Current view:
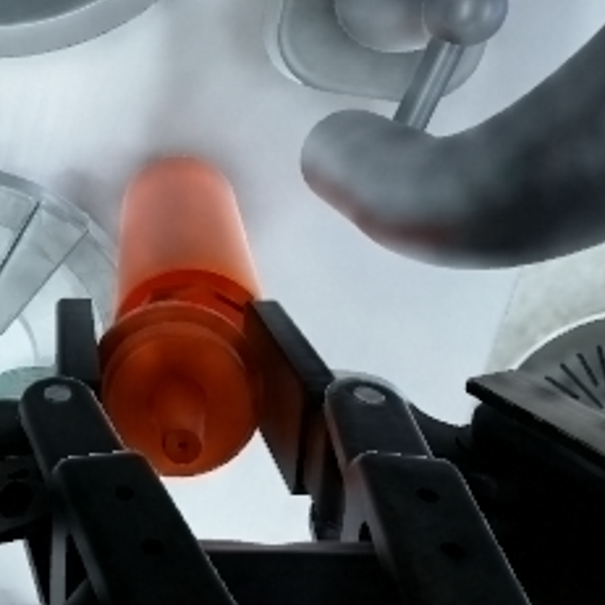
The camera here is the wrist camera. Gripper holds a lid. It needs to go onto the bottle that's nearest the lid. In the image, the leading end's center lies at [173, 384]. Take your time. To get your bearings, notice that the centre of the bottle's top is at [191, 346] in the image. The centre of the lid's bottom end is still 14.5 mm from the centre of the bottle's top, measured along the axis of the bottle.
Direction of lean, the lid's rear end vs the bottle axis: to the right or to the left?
Right
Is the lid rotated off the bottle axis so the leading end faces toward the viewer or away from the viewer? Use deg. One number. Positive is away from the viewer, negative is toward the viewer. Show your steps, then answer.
Leading end at [173, 384]
30 mm back along its center line: [192, 442]
If it were straight, that would be at [190, 482]
The difference has a component of 35.5 px toward the viewer
At about 5.16 px/mm, that's 35.5 / 5.16 = 6.9 mm
Its rear end leans asin(6.9 / 30) = 13° that way, so its leading end points away from the viewer
So: 13
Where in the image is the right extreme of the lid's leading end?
[259, 368]
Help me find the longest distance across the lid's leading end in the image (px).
174 px
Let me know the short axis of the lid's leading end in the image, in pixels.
168 px
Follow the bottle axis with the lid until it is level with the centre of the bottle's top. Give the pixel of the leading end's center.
[167, 349]
